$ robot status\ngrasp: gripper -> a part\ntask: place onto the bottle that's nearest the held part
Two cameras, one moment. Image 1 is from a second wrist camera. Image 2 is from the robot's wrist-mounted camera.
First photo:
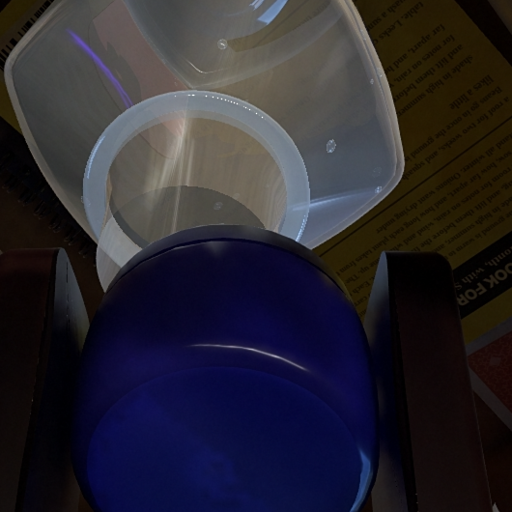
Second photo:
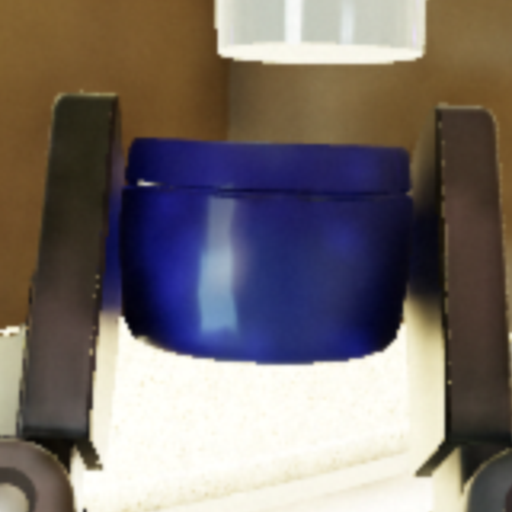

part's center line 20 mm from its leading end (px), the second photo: (261, 325)
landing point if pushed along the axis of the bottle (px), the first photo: (229, 285)
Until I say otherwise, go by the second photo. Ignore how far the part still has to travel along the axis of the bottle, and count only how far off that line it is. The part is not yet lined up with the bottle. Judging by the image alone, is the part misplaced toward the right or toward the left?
Toward the left
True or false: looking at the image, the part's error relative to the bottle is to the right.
False
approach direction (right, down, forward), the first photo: [0.07, -0.47, 0.88]
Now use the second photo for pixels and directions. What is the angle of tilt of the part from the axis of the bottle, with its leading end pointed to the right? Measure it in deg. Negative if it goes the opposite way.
+1
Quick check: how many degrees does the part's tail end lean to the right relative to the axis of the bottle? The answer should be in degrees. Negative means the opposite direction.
-1
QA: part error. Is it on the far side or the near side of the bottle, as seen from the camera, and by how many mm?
Near side, 3.0 mm
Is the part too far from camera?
No
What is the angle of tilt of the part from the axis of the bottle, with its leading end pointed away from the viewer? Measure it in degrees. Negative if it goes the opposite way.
-1
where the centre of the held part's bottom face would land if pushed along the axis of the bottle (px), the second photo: (272, 51)
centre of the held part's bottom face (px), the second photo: (269, 143)
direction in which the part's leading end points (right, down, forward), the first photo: [0.05, -0.45, 0.89]
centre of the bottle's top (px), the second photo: (319, 55)
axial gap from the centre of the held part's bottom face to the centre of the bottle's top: 10.1 mm
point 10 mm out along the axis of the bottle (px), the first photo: (179, 313)
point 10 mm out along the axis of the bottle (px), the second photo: (318, 144)
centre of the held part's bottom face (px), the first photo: (227, 333)
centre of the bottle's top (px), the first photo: (186, 267)
